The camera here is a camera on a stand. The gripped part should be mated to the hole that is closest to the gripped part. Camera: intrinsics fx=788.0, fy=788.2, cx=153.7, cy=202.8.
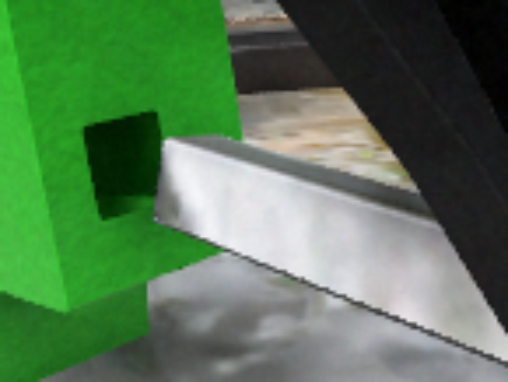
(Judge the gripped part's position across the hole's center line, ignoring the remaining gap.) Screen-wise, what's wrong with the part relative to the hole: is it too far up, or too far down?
It's too far down on the screen.
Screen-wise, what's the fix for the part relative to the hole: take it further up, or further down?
Take it further up on the screen.
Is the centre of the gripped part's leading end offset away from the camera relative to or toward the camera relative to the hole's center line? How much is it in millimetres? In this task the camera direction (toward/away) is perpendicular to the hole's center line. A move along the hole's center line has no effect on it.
6.1 mm away
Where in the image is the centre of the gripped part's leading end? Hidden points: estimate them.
(183, 176)
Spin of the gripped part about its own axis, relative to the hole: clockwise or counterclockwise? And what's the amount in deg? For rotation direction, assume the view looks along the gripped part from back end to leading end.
11 degrees clockwise
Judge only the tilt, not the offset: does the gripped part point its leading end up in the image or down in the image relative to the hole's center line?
Up
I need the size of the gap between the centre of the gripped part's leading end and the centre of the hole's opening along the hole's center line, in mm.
8.3
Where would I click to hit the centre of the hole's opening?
(129, 164)
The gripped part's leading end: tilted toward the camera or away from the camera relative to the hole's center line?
Toward
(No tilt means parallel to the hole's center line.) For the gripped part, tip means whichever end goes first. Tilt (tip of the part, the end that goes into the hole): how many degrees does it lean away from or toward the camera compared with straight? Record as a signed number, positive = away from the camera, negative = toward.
-12°
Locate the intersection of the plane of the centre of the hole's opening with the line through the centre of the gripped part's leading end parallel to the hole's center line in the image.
(155, 175)
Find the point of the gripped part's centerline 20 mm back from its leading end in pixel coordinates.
(274, 208)
